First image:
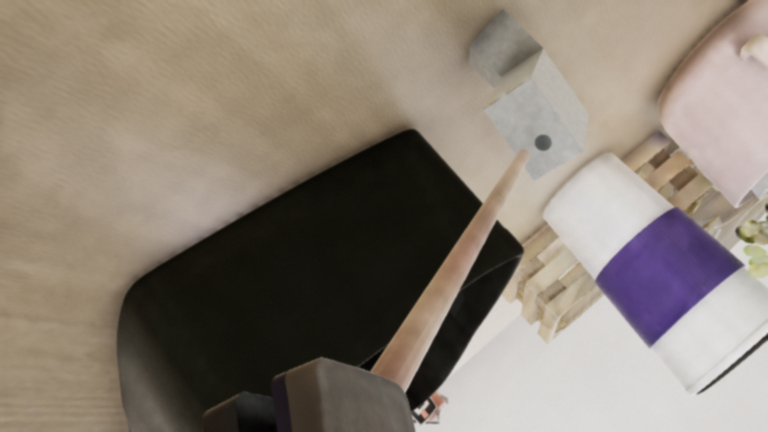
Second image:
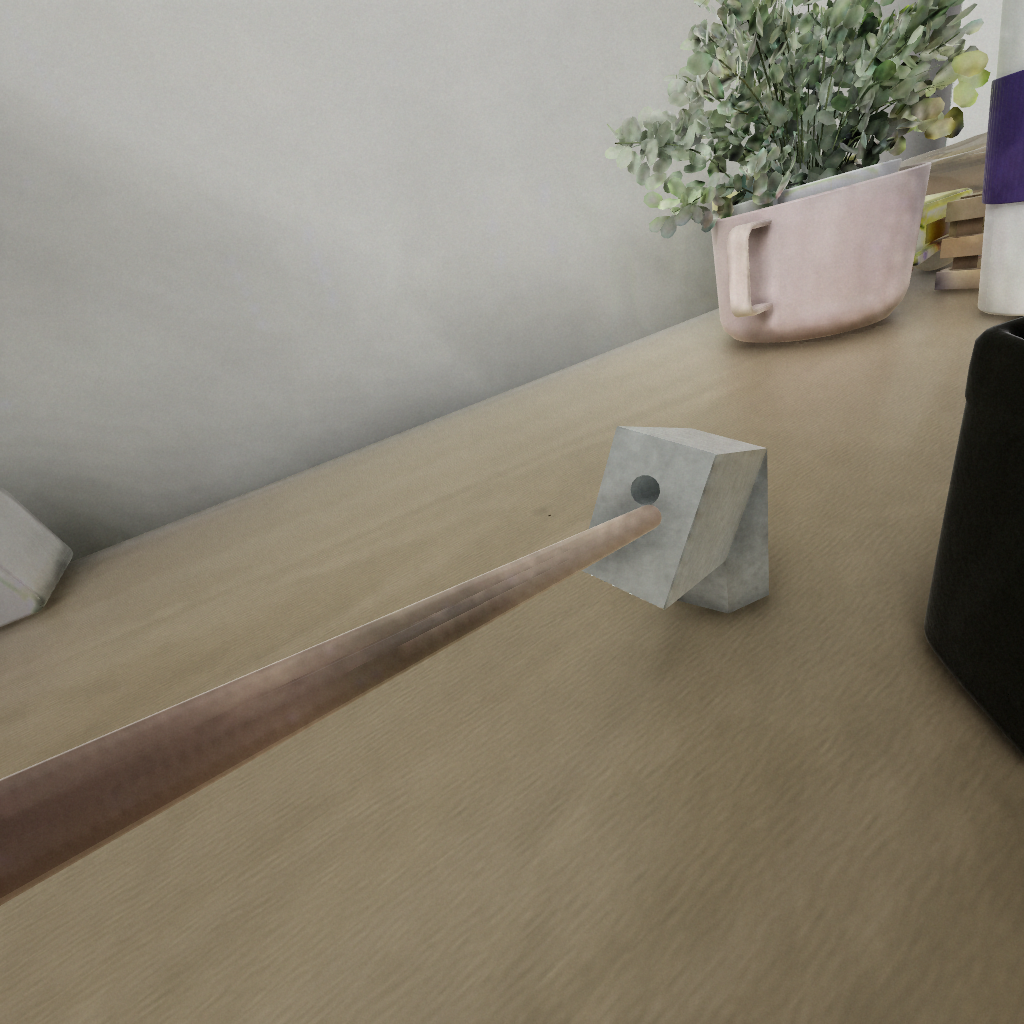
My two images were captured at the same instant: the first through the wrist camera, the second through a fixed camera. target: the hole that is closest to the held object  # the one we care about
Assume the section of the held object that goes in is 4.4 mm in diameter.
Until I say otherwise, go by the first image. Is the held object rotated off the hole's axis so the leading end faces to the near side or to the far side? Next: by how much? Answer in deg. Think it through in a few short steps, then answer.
If it were straight, the held object would be seen about 19° from end-on
It's seen about 16° from end-on
Its rear end leans 19 - 16 = 3° to the near side, so its leading end points to the far side
Answer: Far side, 3°
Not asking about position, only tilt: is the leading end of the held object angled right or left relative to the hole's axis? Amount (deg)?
Right, 3°
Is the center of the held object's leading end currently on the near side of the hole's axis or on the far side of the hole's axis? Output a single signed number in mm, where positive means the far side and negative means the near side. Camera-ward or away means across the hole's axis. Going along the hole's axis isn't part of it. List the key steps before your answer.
The first image: leading end at (523, 154), hole at (543, 142)
The second image: leading end at (651, 515), hole at (645, 490)
Let g be the gap along the axis, d the offset away from the first image's camera, and s the offset to the right in the first image
s ≈ -4.7 mm
In the first image it looks 5.1 mm out along the axis: 0.3 g + 0.95 d + 0.02 s = 5.1
In the second image it looks 0.0 mm out along the axis: 0.37 g - 0.92 d + 0.12 s = 0.0
Solving: g = 8.5 mm, d = 2.8 mm
Answer: 2.8
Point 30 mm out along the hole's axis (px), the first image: (534, 173)
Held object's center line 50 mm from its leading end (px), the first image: (497, 199)
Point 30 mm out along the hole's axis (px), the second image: (558, 510)
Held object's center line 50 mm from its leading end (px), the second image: (414, 633)
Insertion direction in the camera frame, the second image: [0.59, -0.12, 0.80]
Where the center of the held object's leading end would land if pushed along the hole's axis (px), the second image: (669, 509)
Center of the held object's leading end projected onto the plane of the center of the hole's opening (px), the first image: (526, 146)
